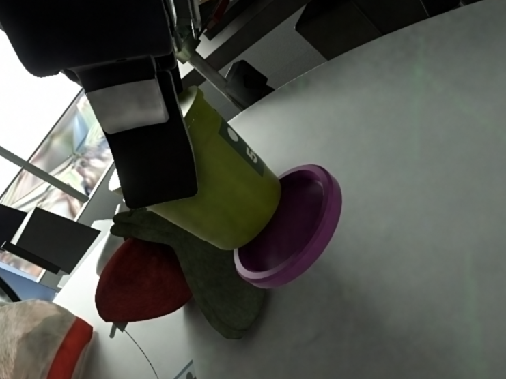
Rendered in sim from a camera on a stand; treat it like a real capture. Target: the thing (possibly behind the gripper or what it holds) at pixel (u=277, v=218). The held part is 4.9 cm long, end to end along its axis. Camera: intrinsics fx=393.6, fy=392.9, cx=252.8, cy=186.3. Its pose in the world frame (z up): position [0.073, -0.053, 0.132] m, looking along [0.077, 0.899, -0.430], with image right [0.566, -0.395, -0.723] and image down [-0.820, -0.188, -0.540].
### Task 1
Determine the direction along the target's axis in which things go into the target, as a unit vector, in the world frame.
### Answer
[0.00, 0.00, -1.00]

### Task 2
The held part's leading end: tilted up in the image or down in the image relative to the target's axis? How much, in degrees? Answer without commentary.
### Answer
down, 3°

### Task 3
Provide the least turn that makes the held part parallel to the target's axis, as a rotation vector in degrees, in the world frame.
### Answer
[-1, -3, 0]

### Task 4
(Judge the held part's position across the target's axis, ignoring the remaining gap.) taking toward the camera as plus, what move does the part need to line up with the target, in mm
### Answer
+18 mm

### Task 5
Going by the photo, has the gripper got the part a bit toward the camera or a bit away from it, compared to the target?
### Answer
A bit away from the camera, 18 mm.

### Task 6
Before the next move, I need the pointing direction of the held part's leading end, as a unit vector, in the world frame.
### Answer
[-0.06, 0.01, -1.00]

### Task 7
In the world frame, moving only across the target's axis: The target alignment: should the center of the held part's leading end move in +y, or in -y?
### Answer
-y

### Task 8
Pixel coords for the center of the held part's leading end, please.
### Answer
(248, 212)

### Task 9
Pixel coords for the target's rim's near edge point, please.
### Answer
(306, 237)

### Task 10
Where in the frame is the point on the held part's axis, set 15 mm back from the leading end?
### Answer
(221, 190)

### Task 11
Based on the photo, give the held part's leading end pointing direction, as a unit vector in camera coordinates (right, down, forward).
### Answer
[0.68, 0.59, 0.43]

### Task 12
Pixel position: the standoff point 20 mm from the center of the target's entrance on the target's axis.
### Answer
(237, 189)

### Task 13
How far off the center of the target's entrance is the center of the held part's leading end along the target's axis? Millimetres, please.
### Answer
2 mm

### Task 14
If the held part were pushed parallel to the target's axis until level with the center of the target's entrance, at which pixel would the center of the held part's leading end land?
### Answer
(252, 215)

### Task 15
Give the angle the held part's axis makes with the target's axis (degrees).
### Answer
3°
